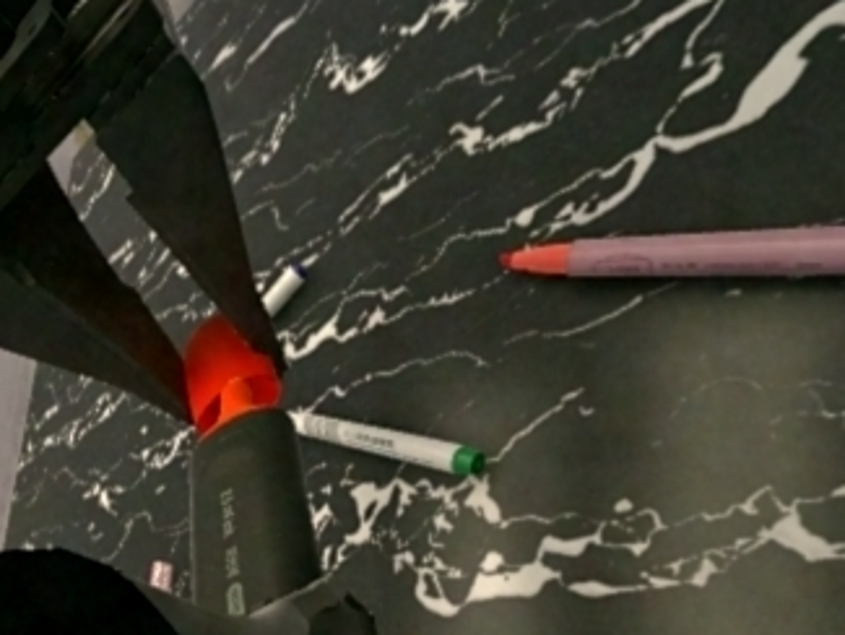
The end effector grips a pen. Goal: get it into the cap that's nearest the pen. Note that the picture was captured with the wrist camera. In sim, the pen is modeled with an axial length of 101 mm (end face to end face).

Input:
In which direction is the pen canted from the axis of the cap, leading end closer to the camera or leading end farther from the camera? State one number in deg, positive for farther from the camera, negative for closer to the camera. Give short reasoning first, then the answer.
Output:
If it were straight, the pen would be seen about 41° from end-on
It's seen about 34° from end-on
Its tail end leans 41 - 34 = 7° closer to the camera, so its leading end points farther from the camera
Final answer: +7

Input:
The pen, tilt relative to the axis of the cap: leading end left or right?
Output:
right

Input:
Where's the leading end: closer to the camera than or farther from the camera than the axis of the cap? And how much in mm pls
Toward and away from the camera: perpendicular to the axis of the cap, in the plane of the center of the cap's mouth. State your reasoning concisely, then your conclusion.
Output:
Leading end at x=234, y=379, cap at x=237, y=408
Gap along the axis ≈ 1.2 mm
Pushed straight in, it lands at x=233, y=376
Its miss has a component of 32.1 px closer to the camera
Scale that way ≈ 2.78 px/mm
Offset = 32.1 / 2.78 = 11.5 mm
Final answer: 11.5 mm closer

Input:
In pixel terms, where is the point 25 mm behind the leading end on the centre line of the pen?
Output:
x=240, y=440
